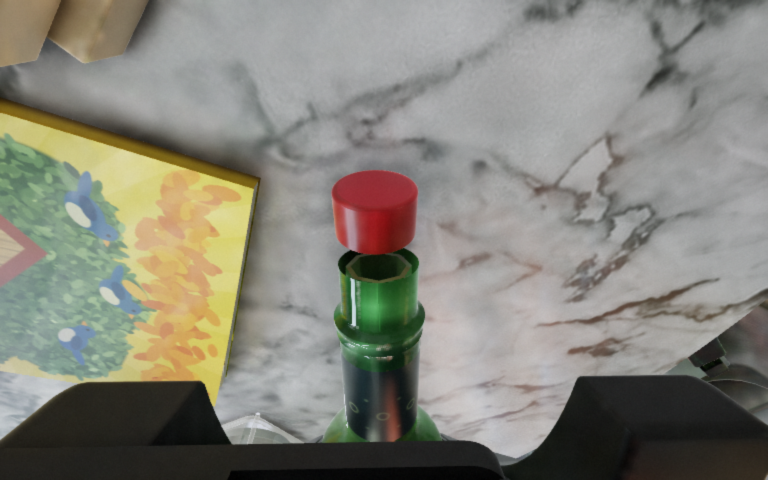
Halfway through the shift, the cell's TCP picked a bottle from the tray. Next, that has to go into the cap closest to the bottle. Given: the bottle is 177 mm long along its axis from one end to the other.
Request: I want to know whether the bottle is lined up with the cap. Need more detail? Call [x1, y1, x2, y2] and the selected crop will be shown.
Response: [200, 70, 580, 450]
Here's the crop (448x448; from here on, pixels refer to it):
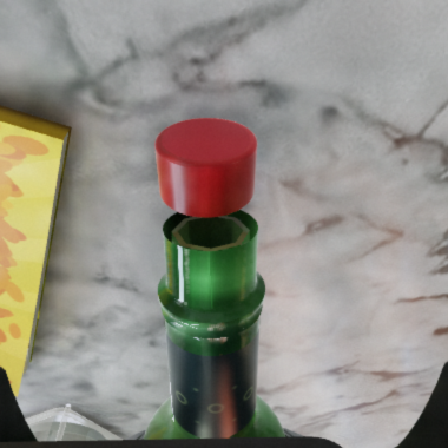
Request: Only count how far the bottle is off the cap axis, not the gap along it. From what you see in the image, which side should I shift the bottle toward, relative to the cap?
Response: The left
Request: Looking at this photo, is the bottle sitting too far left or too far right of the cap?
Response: It's sitting too far right.
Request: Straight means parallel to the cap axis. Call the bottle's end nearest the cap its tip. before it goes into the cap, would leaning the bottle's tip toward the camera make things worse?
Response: no
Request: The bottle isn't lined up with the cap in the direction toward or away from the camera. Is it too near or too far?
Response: Too near
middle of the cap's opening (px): x=207, y=188
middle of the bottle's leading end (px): x=210, y=225
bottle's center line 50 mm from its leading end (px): x=213, y=378
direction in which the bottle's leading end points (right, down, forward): [-0.01, -0.91, -0.42]
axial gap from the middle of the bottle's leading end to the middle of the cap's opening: 4.1 mm
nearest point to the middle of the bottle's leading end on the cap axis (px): x=207, y=201
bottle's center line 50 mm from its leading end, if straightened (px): x=212, y=348
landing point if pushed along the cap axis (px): x=210, y=212
